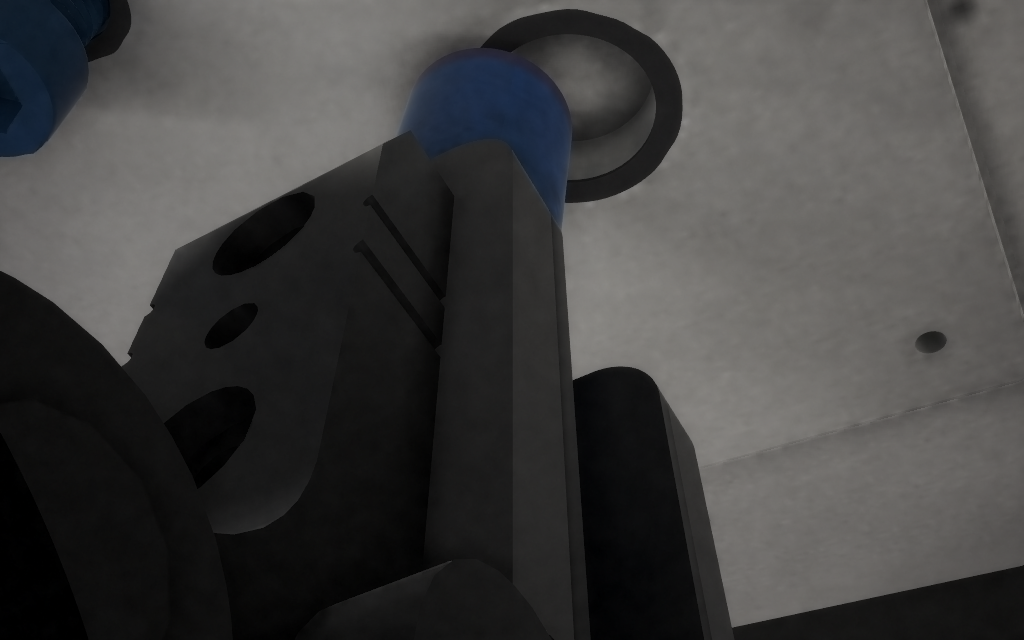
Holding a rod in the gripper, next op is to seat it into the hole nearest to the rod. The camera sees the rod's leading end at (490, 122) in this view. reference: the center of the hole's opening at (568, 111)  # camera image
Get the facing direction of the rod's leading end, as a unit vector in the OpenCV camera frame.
[0.10, -0.66, 0.74]
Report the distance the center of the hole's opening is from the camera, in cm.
10.7 cm
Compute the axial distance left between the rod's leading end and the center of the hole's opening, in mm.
4.8 mm
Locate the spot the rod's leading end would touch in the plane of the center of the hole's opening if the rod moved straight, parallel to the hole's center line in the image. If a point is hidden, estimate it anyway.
(495, 97)
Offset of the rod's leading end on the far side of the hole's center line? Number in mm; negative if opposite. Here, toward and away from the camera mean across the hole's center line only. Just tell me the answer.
-0.4
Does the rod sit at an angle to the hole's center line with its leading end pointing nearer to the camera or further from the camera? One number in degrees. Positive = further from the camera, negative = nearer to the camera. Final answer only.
-1
